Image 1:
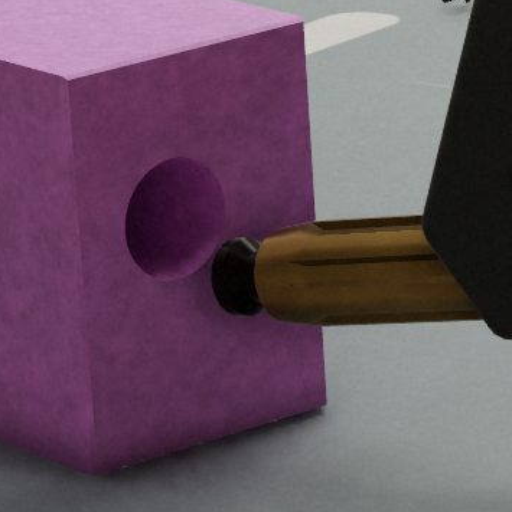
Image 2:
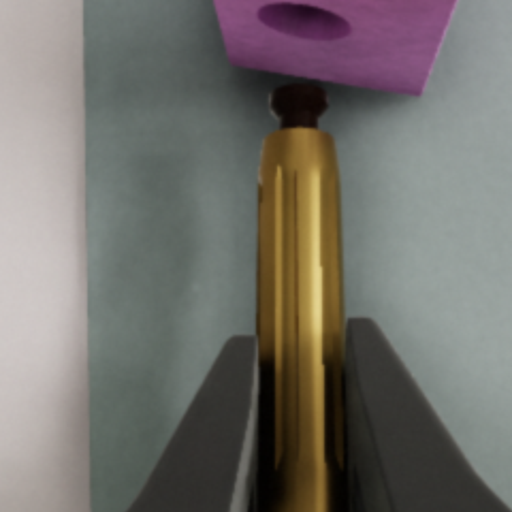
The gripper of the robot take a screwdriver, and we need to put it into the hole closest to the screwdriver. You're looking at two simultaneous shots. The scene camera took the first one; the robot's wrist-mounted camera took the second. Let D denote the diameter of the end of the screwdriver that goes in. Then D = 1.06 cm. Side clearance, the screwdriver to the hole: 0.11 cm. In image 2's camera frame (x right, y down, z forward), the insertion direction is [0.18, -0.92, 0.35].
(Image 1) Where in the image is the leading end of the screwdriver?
(236, 277)
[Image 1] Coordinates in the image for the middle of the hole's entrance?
(175, 218)
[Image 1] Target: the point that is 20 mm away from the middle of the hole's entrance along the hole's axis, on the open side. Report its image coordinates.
(297, 255)
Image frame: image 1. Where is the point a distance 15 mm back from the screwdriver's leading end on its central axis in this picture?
(346, 272)
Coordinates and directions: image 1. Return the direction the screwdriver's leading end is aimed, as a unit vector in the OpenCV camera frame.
[-0.69, 0.04, 0.72]
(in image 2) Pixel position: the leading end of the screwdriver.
(298, 95)
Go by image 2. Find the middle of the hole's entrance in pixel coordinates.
(304, 22)
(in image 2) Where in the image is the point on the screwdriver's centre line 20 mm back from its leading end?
(300, 240)
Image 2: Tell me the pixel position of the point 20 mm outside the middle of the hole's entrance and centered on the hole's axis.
(276, 168)
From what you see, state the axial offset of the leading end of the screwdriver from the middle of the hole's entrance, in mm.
9
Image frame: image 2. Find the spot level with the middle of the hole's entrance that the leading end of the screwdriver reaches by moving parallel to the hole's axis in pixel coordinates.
(309, 35)
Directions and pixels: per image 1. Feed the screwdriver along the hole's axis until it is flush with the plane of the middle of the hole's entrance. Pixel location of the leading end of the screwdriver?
(184, 261)
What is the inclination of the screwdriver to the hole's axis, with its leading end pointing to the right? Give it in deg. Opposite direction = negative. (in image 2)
-10
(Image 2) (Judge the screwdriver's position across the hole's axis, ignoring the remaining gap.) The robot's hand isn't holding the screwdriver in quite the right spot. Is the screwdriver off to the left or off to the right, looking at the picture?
It's off to the right.
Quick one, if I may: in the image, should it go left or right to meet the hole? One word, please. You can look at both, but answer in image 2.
left
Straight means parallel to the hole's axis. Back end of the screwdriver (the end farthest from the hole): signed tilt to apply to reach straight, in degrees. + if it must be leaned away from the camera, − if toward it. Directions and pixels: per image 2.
12°
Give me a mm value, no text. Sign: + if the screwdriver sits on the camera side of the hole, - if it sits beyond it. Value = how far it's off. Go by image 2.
-5
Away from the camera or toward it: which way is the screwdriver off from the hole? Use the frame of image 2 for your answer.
away
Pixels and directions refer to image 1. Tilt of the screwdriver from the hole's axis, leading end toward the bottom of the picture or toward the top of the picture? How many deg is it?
14 degrees down
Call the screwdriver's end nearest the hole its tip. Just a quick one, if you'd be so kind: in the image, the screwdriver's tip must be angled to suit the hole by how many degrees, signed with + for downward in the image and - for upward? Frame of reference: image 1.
-14°
